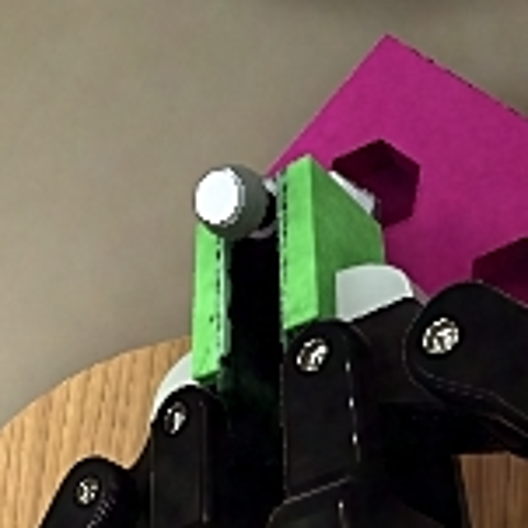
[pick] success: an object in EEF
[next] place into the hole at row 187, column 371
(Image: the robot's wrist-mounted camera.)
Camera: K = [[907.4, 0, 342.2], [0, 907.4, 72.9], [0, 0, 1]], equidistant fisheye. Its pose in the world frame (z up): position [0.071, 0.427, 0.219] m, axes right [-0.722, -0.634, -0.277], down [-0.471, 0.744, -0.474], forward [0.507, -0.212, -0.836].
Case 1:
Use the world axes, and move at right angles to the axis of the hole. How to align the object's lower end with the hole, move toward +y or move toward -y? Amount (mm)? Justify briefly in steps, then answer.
Move to the right ≈ 2.6 mm, along [-0.75, -0.66, 0.00]
Move toward the bottom of the picture ≈ -15.0 mm, along [-0.66, 0.75, 0.00]
y: 2.6 × -0.66 + -15.0 × 0.75 = -13.0 mm
Answer: -y, 13.0 mm
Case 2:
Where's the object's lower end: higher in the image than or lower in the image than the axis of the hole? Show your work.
Lower end at x=338, y=229, hole at x=371, y=187
Gap along the axis ≈ 16.4 mm
Pushed straight in, it lands at x=360, y=255
Its miss has a component of 66.6 px toward the bottom of the picture
Scale that way ≈ 4.43 px/mm
Offset = 66.6 / 4.43 = 15.0 mm
Answer: Lower
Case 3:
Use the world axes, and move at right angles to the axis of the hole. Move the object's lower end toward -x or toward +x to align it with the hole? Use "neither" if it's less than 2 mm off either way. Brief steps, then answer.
Move to the right ≈ 2.6 mm, along [-0.75, -0.66, 0.00]
Move toward the bottom of the picture ≈ -15.0 mm, along [-0.66, 0.75, 0.00]
x: 2.6 × -0.75 + -15.0 × -0.66 = 8.0 mm
Answer: +x
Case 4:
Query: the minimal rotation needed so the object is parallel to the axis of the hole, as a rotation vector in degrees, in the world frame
[16, -2, 0]
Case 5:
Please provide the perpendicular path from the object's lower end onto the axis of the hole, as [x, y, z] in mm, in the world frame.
[8.0, -13.0, 0.0]
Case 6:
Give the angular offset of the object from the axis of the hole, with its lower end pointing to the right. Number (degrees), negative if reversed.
12
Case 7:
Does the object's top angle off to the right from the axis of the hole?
No
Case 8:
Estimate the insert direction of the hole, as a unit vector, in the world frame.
[0.00, 0.00, -1.00]
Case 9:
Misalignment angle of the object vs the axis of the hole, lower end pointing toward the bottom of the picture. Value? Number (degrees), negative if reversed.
-11
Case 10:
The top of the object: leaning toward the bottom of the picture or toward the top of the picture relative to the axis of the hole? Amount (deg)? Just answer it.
Down, 11 degrees
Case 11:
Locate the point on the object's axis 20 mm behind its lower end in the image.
x=284, y=215
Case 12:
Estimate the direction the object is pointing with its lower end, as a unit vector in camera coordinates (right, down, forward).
[0.46, 0.27, 0.85]
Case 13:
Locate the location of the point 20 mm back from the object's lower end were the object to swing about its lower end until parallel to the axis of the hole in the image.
x=305, y=192
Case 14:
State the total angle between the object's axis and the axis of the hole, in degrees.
16 degrees
